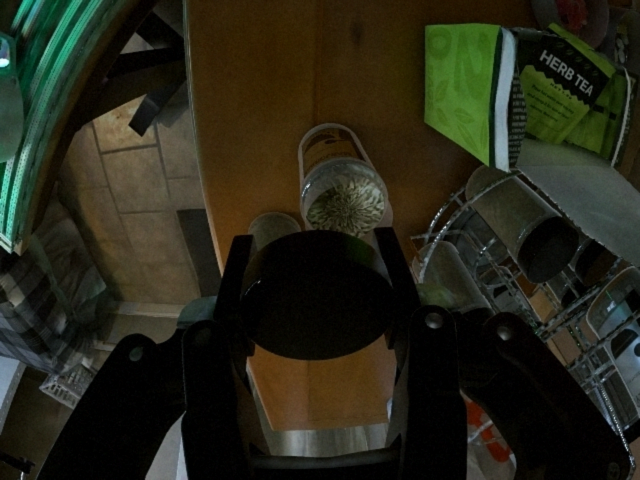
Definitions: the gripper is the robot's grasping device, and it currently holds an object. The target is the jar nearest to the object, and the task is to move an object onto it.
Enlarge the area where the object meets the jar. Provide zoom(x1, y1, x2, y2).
zoom(150, 120, 450, 420)
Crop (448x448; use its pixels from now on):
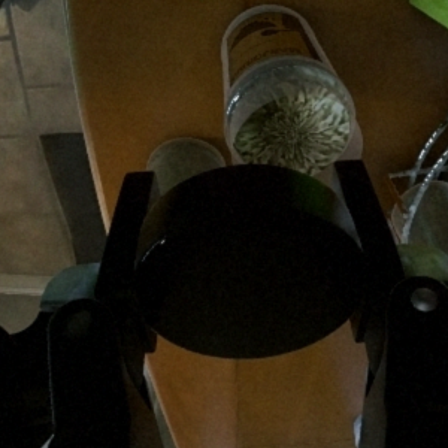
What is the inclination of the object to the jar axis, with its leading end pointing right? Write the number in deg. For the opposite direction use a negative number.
0
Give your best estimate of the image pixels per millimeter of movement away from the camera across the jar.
2.6
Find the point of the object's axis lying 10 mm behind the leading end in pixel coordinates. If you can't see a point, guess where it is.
x=251, y=290
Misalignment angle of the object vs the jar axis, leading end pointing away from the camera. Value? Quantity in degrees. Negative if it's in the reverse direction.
+1
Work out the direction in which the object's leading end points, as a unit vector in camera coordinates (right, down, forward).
[-0.07, -0.59, 0.80]
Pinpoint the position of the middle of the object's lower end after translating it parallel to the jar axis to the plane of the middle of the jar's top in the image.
x=235, y=115
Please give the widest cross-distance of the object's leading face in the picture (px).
216
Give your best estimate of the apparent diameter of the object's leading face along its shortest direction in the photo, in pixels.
152
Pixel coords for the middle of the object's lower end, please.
x=247, y=252
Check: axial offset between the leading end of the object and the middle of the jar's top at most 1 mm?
No
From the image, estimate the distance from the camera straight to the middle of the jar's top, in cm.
14.1 cm
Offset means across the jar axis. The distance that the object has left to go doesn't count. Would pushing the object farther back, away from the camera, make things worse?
No
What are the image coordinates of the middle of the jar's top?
x=293, y=134
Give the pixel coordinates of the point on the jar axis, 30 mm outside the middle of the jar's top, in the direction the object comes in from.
x=309, y=194
